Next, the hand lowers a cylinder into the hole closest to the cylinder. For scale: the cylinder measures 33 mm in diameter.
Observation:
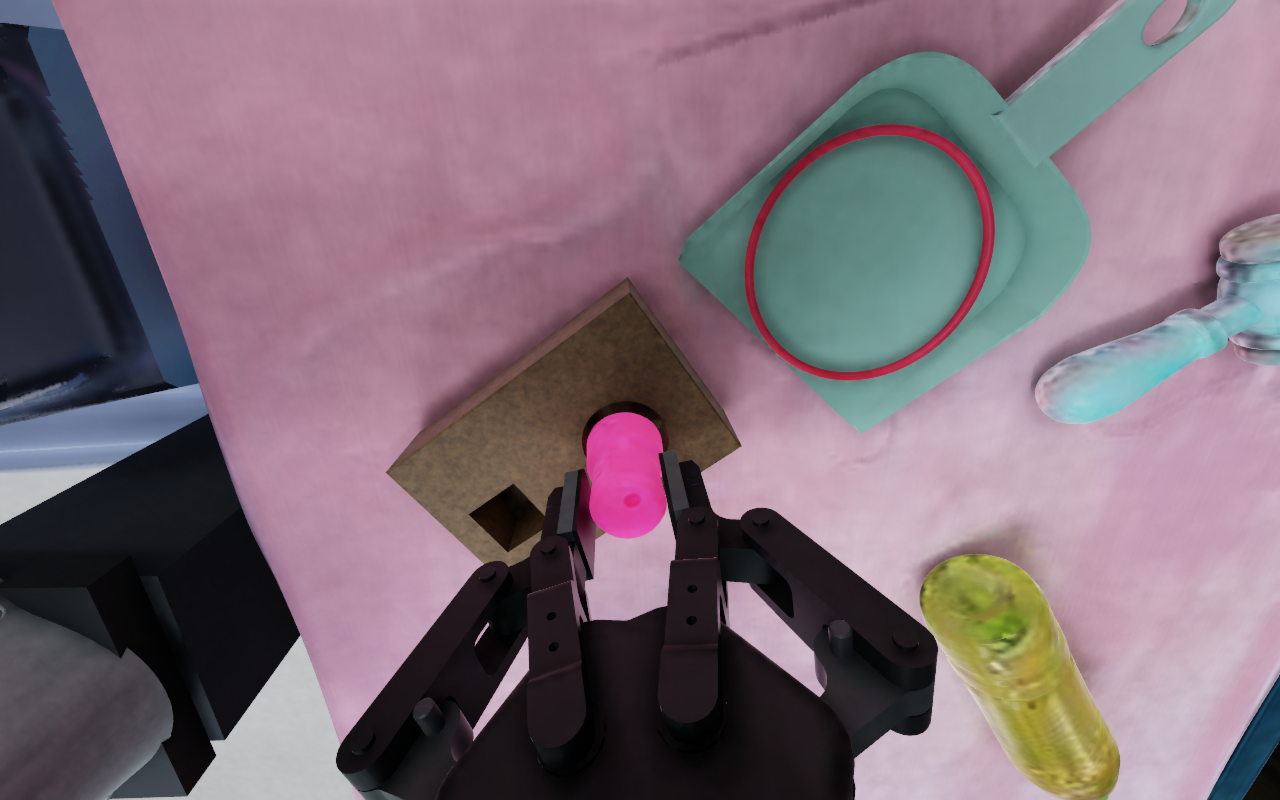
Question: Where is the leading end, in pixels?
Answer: [624, 443]
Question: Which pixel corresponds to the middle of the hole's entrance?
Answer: [625, 441]
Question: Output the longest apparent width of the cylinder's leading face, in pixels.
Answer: 74 px
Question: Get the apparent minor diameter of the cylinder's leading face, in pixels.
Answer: 63 px
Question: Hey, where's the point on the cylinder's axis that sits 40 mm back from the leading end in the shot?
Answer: [627, 499]
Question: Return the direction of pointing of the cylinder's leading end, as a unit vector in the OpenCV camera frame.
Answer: [-0.06, -0.45, 0.89]
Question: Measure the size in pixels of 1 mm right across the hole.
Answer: 2.2
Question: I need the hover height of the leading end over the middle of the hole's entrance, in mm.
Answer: 1.7 mm
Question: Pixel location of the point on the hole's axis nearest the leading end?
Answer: [625, 443]
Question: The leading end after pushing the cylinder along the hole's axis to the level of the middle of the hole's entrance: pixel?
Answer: [624, 441]
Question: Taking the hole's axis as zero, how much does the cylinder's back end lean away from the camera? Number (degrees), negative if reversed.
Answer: 4.8
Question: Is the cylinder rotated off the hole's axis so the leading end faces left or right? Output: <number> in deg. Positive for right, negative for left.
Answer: -0.8
